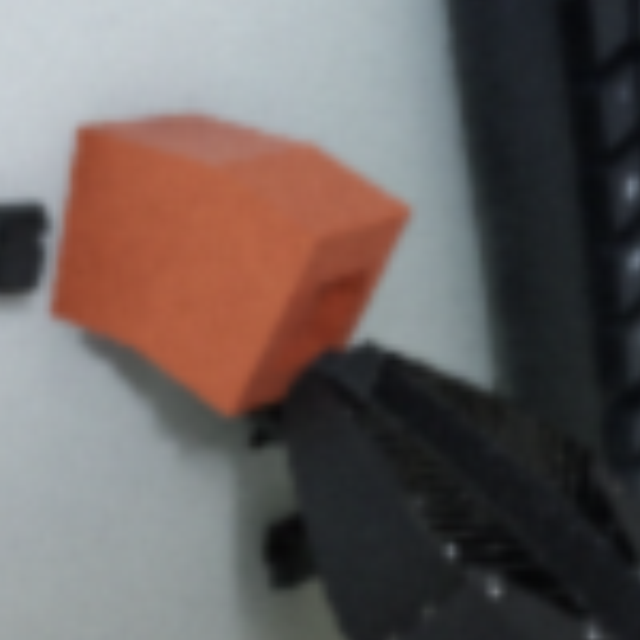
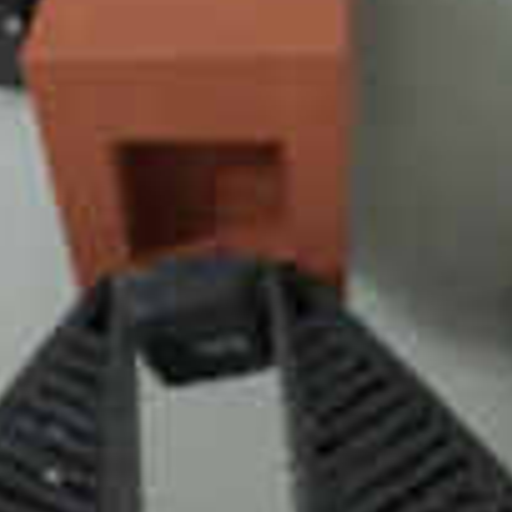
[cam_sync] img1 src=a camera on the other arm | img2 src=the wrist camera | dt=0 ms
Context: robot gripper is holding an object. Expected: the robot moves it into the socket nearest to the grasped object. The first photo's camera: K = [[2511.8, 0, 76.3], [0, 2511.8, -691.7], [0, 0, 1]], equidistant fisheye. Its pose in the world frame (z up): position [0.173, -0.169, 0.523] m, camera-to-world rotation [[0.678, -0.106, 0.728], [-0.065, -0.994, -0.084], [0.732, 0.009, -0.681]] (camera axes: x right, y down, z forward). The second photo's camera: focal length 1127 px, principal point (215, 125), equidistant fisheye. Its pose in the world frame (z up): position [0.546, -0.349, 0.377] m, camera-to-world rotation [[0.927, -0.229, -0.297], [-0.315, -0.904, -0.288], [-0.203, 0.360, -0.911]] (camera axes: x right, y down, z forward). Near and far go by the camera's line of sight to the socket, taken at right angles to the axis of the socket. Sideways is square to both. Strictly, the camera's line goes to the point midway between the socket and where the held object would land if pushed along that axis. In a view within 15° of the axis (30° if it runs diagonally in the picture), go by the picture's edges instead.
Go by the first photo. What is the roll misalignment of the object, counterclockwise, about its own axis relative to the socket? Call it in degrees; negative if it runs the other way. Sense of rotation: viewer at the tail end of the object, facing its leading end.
8
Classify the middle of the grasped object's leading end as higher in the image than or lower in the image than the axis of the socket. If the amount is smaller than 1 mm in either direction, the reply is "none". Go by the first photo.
Lower
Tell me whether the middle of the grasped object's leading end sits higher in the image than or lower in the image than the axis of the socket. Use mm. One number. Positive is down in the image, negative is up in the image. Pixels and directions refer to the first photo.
9.6
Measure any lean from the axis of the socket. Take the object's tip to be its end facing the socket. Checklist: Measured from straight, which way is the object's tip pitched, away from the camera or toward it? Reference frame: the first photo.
The tip is pitched 8° toward the camera.
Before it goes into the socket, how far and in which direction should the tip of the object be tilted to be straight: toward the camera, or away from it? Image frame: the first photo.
8° away from the camera
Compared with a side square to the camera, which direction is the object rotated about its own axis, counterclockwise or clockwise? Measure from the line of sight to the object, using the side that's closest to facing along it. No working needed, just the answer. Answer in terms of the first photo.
Counterclockwise
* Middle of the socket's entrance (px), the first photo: (321, 320)
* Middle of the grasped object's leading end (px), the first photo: (309, 374)
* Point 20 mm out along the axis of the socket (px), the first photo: (404, 377)
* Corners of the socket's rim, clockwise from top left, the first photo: (314, 285), (370, 268), (328, 354), (271, 373)
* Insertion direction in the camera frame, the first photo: [-0.71, -0.34, 0.62]
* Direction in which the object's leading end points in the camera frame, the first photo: [-0.79, -0.37, 0.50]
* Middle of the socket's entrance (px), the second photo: (201, 204)
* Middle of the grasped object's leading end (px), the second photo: (200, 282)
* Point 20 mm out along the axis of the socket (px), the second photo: (183, 334)
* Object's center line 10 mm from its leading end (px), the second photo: (204, 345)
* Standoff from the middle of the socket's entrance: 3.1 mm
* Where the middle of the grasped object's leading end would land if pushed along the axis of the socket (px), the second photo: (202, 263)
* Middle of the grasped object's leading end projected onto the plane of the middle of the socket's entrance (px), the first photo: (297, 365)
